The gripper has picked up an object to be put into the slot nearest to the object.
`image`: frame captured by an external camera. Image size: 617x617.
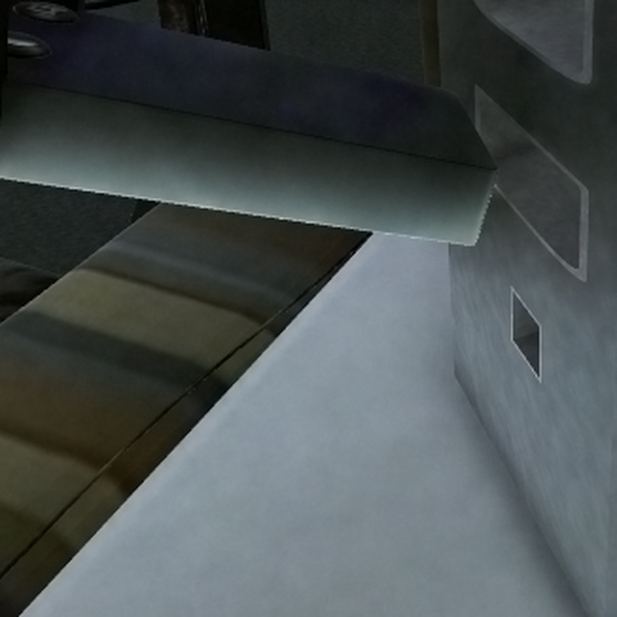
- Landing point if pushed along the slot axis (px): (512, 153)
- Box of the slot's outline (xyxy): [479, 91, 580, 279]
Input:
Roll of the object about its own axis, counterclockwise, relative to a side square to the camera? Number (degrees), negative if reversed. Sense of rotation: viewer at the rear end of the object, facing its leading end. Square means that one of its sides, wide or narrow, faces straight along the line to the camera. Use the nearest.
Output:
-21
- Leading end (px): (464, 164)
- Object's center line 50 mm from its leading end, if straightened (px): (157, 235)
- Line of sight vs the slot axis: 68°
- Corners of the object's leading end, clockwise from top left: (455, 89), (502, 171), (475, 257), (435, 159)
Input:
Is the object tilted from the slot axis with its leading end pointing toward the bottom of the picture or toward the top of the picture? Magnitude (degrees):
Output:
Down, 22°
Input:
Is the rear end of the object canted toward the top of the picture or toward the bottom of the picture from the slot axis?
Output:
Up
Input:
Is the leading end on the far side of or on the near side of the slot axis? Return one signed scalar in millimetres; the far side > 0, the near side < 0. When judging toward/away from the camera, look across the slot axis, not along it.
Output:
3.2
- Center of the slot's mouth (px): (524, 177)
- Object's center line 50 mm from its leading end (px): (161, 110)
